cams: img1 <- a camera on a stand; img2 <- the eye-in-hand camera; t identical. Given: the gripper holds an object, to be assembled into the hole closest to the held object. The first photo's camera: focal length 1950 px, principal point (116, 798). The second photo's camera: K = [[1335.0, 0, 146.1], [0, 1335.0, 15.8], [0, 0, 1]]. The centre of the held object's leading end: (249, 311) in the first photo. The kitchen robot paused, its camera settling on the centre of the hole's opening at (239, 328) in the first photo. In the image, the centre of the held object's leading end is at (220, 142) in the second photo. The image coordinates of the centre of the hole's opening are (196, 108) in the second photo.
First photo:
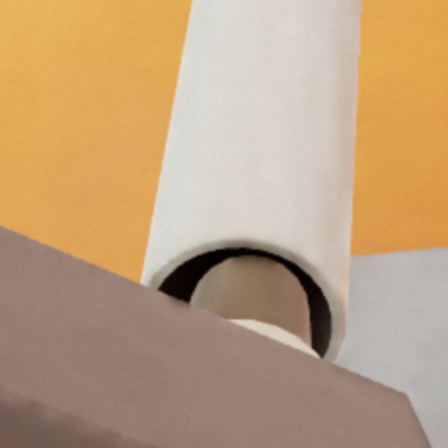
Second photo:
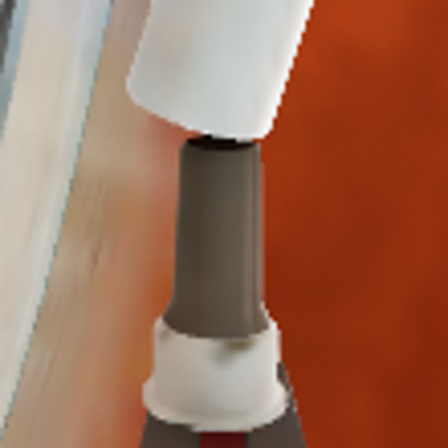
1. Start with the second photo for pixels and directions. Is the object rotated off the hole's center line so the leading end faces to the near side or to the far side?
Far side

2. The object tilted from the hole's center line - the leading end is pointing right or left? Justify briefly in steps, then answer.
Leading end at (220, 142)
20 mm back along its center line: (216, 331)
If it were straight, that would be at (164, 317)
The difference has a component of 53.3 px right
At about 9.7 px/mm, that's 53.3 / 9.7 = 5.5 mm
Its rear end leans asin(5.5 / 20) = 16° that way, so its leading end points left
So: Left
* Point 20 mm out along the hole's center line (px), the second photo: (140, 285)
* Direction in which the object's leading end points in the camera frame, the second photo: [0.02, -0.99, -0.14]
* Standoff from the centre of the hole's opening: 2.6 mm
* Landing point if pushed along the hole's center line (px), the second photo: (228, 118)
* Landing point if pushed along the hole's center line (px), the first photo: (251, 289)
